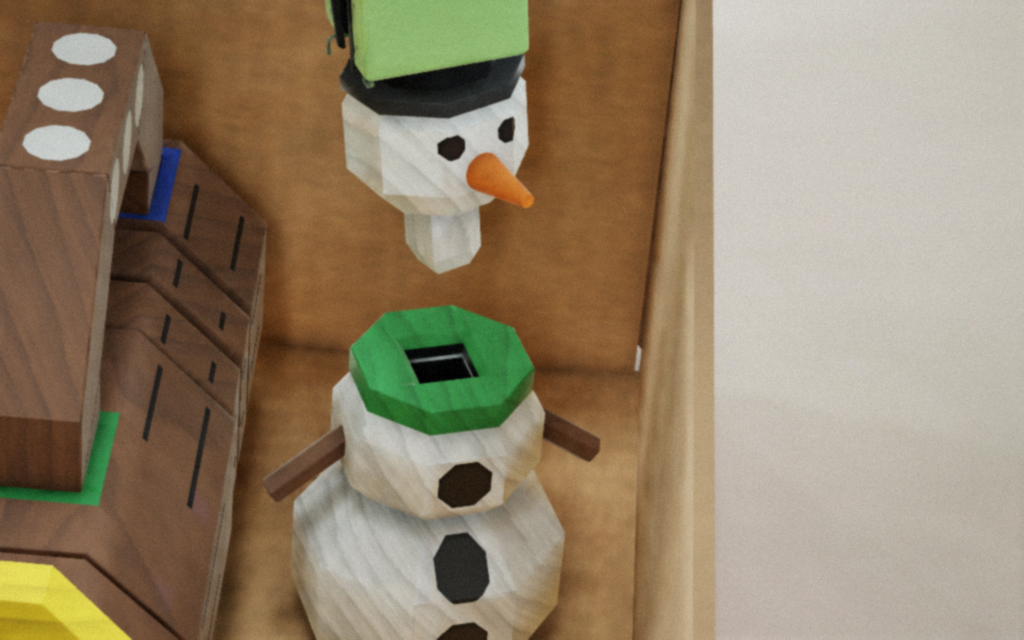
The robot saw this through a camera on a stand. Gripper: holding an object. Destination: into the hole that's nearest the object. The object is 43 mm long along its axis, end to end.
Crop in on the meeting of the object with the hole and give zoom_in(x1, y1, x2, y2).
zoom_in(220, 0, 650, 430)
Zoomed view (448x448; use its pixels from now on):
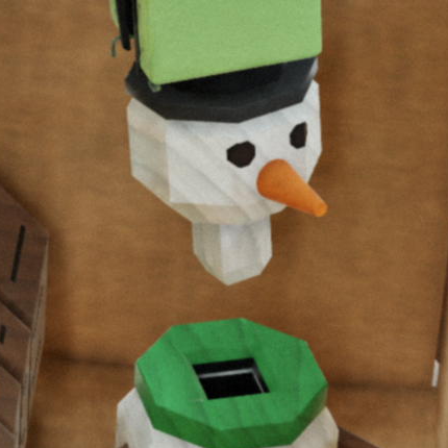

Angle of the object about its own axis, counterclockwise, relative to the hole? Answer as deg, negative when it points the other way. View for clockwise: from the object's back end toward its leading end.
16

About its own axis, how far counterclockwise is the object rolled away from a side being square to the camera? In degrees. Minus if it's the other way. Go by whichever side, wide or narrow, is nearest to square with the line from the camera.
31

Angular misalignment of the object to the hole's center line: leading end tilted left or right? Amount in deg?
Right, 7 degrees

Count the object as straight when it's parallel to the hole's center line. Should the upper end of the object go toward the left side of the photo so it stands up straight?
No

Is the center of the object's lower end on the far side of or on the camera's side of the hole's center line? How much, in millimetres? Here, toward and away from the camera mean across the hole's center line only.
Far side, 2.8 mm

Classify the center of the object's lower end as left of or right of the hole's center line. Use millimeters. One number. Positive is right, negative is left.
-0.8

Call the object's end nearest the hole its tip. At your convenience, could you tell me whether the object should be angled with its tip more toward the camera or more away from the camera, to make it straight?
Away

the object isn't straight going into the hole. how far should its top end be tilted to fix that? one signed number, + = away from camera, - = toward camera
-5°

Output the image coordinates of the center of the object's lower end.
(233, 273)

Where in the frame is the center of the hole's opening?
(231, 371)

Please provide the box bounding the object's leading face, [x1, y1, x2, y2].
[200, 257, 267, 290]

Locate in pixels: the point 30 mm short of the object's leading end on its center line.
(221, 76)

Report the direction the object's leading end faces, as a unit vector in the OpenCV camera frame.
[0.04, 0.87, 0.50]

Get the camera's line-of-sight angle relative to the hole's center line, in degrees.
54 degrees

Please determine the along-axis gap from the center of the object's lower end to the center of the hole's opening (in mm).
14.6 mm

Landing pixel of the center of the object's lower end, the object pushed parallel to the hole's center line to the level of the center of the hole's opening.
(227, 359)

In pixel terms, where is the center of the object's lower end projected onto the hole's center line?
(238, 285)

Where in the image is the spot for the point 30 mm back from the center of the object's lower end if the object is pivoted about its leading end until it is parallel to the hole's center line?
(248, 86)
